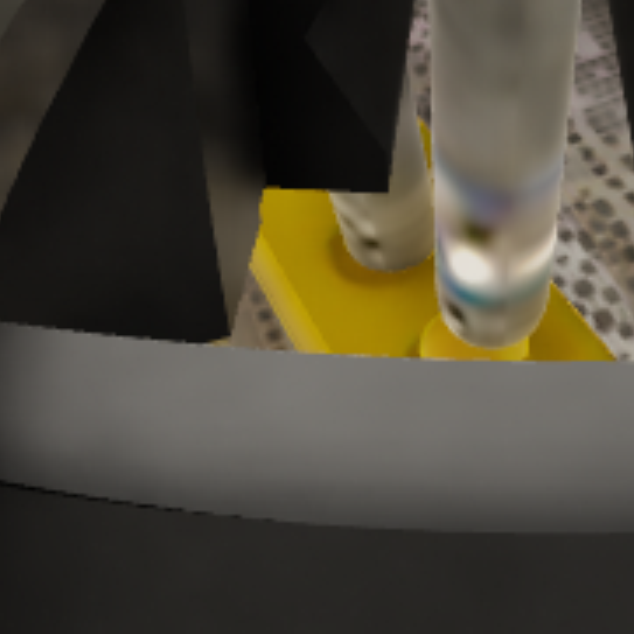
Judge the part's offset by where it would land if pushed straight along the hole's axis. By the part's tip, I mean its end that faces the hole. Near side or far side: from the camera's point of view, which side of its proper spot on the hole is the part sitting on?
Near side

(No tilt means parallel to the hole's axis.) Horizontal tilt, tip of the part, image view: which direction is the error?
Left

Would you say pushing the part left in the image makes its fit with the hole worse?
No
